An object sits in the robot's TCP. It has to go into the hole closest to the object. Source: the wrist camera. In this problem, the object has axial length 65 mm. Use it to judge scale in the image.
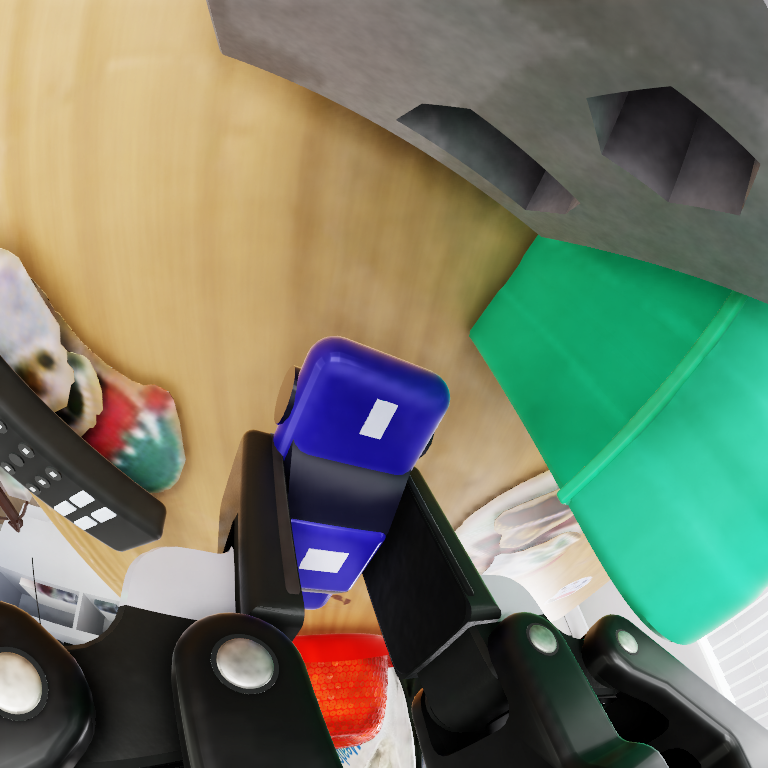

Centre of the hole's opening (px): (495, 161)
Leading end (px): (393, 357)
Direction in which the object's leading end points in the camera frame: [0.44, -0.85, -0.28]
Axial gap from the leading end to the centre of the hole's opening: 34.8 mm
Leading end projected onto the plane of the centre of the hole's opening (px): (495, 168)
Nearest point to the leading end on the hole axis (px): (389, 359)
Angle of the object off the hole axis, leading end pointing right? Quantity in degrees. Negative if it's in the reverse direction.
-1
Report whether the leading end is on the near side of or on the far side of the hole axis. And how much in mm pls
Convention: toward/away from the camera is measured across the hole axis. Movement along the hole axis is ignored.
Far side, 2.9 mm
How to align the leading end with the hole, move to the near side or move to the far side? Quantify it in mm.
Near side, 2.9 mm
